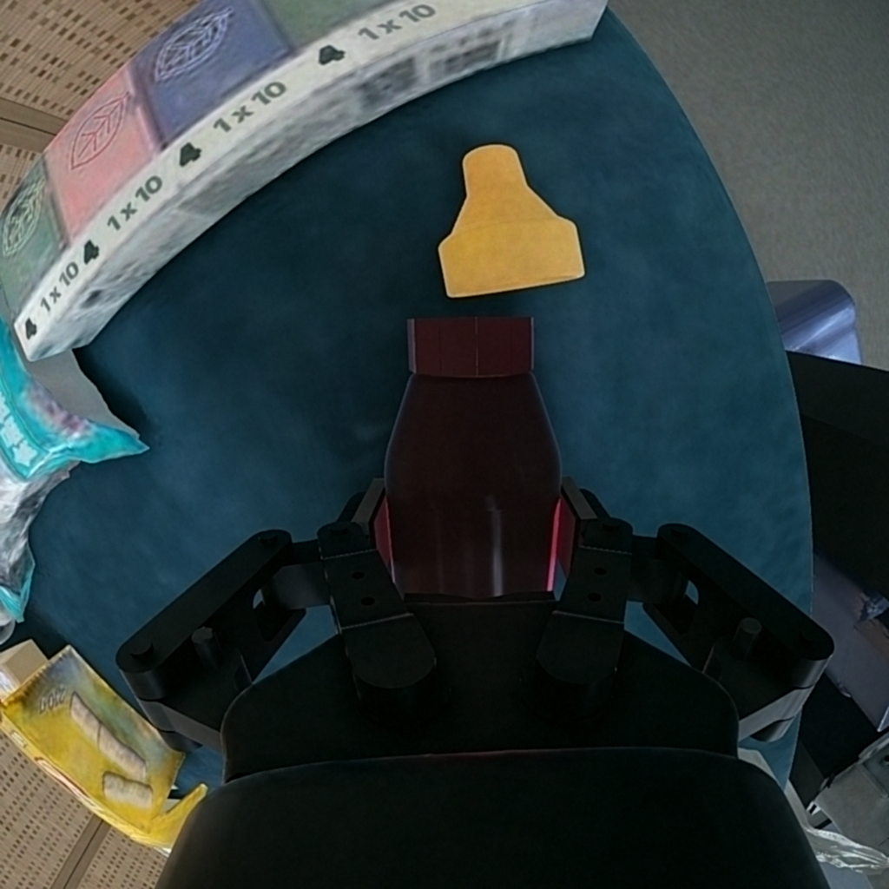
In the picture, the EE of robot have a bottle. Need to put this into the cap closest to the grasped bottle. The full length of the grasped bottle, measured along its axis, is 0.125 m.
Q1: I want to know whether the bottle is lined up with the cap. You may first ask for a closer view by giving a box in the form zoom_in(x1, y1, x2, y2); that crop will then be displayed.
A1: zoom_in(260, 200, 690, 630)
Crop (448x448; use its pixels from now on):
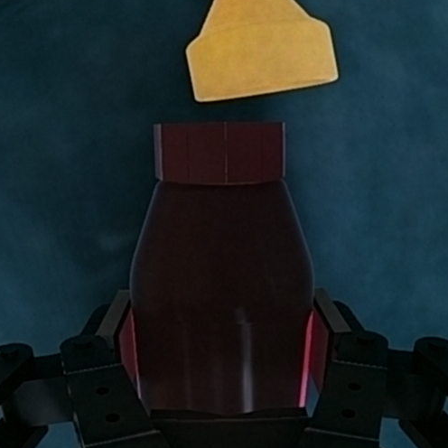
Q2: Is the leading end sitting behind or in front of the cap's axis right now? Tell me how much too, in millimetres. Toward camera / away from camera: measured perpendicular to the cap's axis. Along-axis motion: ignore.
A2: Hard to tell from this view: probably between 19.0 mm in front and 2.0 mm in front. A closer look or another angle would help.
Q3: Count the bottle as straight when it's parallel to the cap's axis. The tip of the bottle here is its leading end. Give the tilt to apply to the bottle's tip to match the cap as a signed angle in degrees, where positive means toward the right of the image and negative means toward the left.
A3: -9°
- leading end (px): (219, 122)
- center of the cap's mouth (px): (267, 89)
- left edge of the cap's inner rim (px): (203, 100)
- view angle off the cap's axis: 87°
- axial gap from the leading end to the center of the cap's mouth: 7.5 mm
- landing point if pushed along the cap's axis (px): (214, 96)
